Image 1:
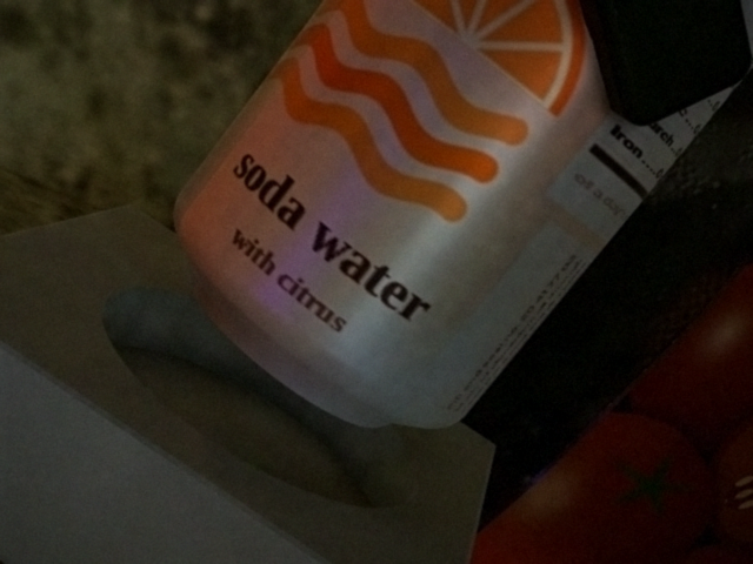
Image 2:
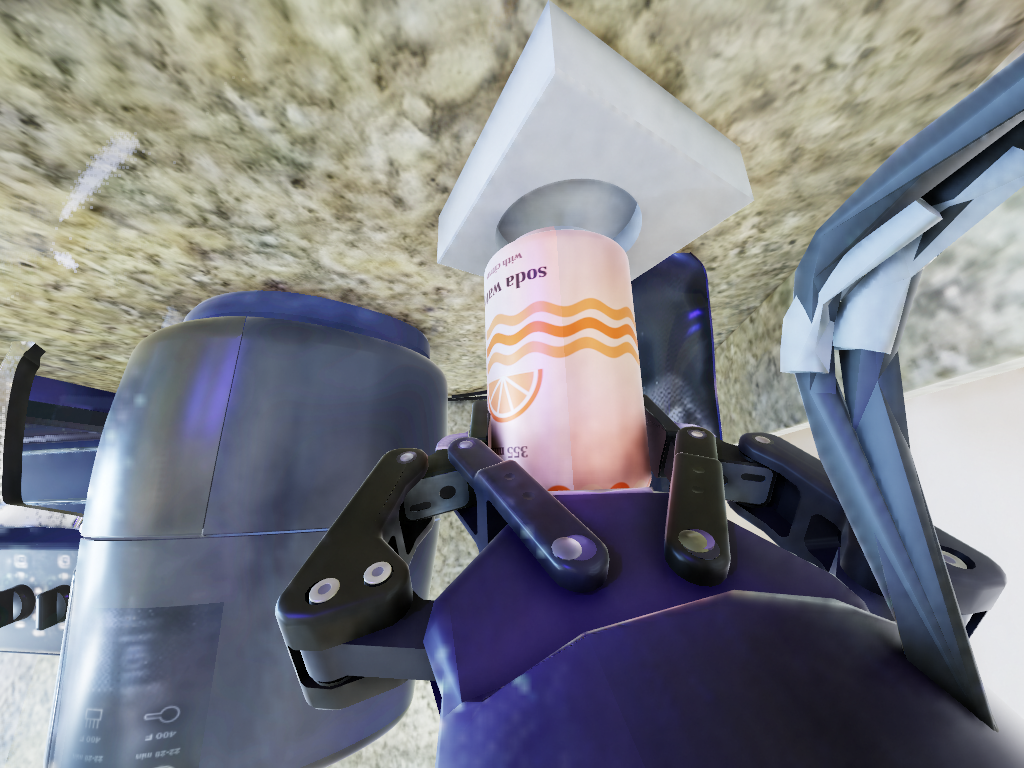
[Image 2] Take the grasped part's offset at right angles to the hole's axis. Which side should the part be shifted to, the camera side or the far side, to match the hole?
The far side, 5.7 mm.
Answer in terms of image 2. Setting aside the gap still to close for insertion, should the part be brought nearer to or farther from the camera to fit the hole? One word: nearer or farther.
farther
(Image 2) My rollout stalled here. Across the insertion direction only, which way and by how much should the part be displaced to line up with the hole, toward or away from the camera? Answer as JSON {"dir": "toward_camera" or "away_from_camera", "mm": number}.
{"dir": "away_from_camera", "mm": 5.7}
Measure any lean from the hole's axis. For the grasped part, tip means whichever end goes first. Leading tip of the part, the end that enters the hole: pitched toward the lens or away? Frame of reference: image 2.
Toward the lens
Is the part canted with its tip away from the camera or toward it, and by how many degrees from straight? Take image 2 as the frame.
Tip toward the camera, 6.7°
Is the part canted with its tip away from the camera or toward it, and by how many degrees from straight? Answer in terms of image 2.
Tip toward the camera, 6.7°
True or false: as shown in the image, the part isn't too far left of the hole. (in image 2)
False
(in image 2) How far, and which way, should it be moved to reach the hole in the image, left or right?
6.9 mm right
